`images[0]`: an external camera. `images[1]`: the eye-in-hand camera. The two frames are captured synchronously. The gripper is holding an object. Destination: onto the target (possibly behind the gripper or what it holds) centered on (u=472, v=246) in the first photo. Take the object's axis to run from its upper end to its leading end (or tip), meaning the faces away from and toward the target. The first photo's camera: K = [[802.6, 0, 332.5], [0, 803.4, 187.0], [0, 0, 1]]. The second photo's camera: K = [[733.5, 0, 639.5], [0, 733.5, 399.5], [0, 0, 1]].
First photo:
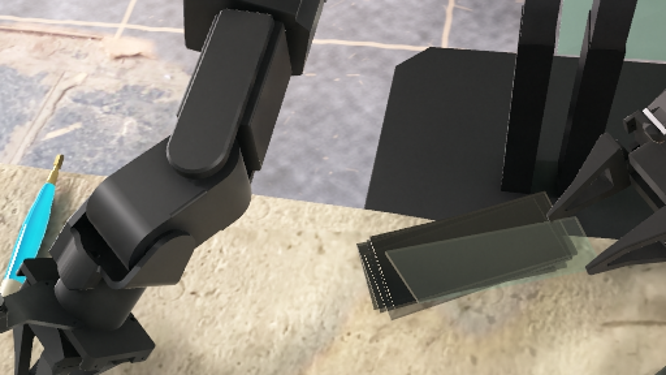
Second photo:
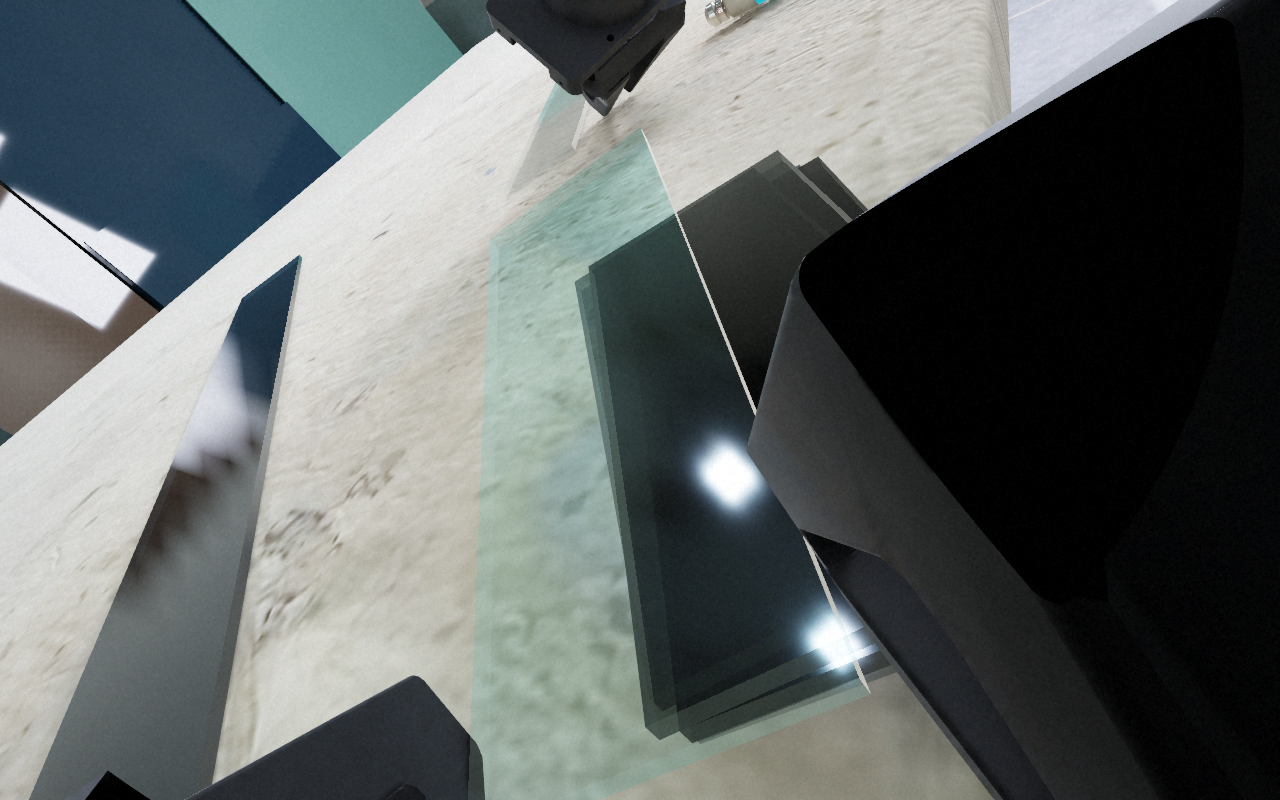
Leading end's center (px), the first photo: (492, 261)
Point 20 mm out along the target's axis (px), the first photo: (473, 232)
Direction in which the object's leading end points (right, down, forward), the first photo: [-0.02, 0.63, 0.77]
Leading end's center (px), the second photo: (598, 354)
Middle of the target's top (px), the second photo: (736, 327)
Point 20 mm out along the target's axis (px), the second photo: (690, 248)
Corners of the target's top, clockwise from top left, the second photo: (587, 267), (778, 148), (1155, 496), (642, 732)
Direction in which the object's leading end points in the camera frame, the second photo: [0.48, 0.63, 0.61]
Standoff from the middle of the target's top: 13.6 mm
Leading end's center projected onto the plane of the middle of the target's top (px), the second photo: (634, 402)
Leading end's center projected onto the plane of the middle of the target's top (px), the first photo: (491, 269)
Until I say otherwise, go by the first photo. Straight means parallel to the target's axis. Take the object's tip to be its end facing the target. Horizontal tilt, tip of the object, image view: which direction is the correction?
Right
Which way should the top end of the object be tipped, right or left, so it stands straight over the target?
It should be tipped left.
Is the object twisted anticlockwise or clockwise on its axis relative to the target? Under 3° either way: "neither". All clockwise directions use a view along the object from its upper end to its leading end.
neither
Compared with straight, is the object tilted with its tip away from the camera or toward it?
It's tilted with its tip toward the camera.
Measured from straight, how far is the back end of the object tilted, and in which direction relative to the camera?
4°, away from the camera
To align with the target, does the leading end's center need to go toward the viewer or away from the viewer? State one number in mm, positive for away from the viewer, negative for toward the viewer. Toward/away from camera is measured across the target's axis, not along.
19.9
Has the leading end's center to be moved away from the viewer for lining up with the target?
Yes
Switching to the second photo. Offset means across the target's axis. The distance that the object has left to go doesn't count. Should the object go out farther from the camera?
Yes
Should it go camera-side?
No.
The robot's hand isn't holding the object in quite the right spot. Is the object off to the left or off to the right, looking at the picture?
It's off to the left.
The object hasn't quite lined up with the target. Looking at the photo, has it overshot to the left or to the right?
It has overshot to the left.
